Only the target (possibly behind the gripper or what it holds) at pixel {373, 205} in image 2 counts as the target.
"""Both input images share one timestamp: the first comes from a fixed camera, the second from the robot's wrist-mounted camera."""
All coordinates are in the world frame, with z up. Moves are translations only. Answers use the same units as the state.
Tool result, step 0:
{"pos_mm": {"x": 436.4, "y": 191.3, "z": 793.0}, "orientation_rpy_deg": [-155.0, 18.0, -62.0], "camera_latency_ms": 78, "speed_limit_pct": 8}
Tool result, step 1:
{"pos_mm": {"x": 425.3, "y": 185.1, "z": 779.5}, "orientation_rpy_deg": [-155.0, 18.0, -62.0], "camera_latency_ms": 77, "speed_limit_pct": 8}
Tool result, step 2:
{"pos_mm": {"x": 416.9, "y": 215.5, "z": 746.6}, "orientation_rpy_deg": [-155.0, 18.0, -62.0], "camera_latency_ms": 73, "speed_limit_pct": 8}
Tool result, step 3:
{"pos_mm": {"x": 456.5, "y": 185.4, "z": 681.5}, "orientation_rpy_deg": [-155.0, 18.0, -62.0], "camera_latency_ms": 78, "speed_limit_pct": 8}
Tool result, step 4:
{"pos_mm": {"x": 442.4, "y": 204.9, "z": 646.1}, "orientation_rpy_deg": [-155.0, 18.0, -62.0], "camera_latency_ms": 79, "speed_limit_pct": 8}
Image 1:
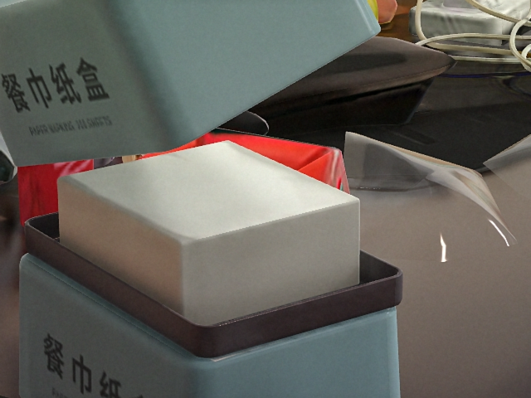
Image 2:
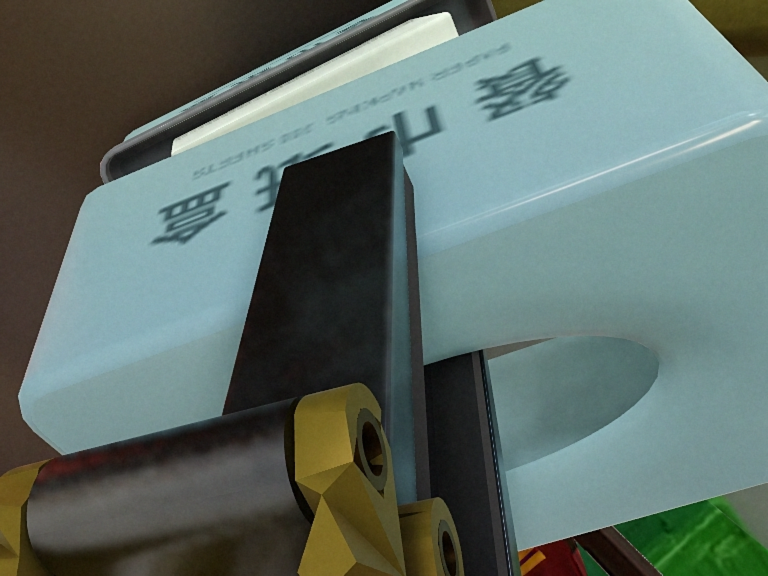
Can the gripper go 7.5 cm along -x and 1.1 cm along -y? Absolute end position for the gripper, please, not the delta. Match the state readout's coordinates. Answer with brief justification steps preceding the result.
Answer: Now at {"x": 442.4, "y": 204.9, "z": 646.1}
Move by {"x": -75.0, "y": -11.0, "z": 0.0}
x: 442.4 - 75.0 = 367.4
y: 204.9 - 11.0 = 193.9
z: 646.1 + 0.0 = 646.1
So: {"x": 367.4, "y": 193.9, "z": 646.1}
